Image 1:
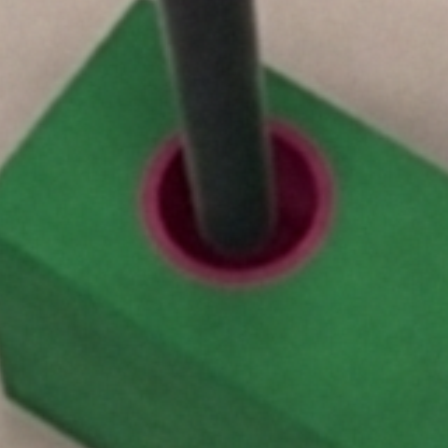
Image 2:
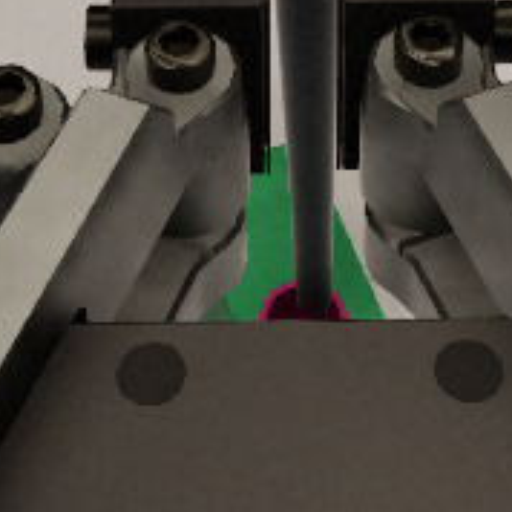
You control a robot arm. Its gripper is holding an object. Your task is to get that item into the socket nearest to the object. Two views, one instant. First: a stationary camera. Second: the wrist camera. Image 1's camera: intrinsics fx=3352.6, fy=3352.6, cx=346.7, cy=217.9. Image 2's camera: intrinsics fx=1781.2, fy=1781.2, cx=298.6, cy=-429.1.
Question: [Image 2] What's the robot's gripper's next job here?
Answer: Swing the object's top 5.0 degrees away from the viewer, pivoting on its bottom. Move the object 2 mm toward the viewer. Then push it straight in.

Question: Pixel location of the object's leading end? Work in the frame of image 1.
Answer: (238, 227)

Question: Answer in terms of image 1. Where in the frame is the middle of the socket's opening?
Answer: (237, 197)

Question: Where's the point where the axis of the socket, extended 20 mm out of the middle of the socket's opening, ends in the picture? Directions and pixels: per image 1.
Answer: (227, 62)

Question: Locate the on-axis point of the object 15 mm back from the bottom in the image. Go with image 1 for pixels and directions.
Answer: (222, 114)

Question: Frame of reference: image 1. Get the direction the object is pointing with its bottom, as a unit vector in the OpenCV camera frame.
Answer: [0.04, 0.51, 0.86]

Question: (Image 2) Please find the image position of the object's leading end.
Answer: (314, 301)

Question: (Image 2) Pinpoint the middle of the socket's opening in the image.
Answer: (303, 320)

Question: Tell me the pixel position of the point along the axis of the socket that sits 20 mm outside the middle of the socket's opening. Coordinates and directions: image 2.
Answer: (303, 245)

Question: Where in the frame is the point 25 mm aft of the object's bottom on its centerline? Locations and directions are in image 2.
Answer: (312, 220)

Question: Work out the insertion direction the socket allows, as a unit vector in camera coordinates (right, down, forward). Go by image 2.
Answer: [0.00, 0.80, 0.60]

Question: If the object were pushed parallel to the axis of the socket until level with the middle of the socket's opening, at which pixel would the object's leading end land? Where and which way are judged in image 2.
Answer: (314, 305)

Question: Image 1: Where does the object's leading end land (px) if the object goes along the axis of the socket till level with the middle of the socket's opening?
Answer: (238, 234)

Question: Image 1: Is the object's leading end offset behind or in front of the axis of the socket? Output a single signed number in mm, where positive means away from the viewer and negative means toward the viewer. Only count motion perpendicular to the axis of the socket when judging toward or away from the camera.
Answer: -3

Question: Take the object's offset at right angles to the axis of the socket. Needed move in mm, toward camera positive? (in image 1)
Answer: -3 mm
